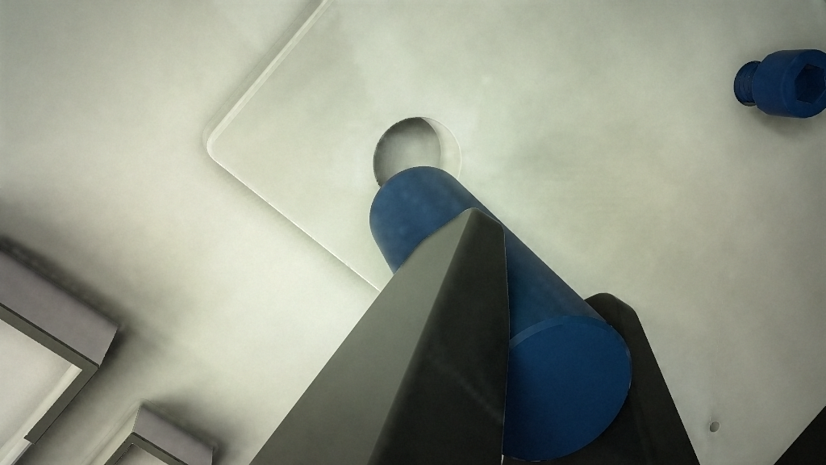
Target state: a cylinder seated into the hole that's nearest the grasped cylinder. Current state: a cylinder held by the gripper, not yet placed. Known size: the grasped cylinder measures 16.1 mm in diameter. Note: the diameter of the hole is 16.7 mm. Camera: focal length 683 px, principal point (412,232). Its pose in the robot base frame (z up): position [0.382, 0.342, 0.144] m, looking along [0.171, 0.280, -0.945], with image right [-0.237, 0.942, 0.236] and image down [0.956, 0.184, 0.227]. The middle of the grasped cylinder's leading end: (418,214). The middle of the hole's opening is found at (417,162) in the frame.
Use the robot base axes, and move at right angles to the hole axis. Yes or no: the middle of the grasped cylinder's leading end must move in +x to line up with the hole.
No

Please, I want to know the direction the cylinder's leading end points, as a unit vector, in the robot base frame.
[-0.14, -0.06, -0.99]

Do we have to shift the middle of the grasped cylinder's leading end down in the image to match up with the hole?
No

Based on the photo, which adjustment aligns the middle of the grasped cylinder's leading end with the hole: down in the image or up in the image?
Up

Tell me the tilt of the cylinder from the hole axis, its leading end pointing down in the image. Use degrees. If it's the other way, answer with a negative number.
-8

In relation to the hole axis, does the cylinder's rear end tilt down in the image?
Yes

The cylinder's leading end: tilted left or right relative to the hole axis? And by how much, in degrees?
Left, 1°
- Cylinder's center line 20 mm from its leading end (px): (458,266)
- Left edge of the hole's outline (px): (373,164)
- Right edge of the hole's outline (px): (460,161)
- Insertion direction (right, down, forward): [-0.24, -0.23, 0.94]
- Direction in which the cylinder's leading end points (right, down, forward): [-0.26, -0.37, 0.89]
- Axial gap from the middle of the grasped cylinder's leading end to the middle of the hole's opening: 21.7 mm
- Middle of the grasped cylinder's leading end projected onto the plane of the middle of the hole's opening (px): (390,191)
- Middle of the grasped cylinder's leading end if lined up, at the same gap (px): (451,180)
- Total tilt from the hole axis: 9°
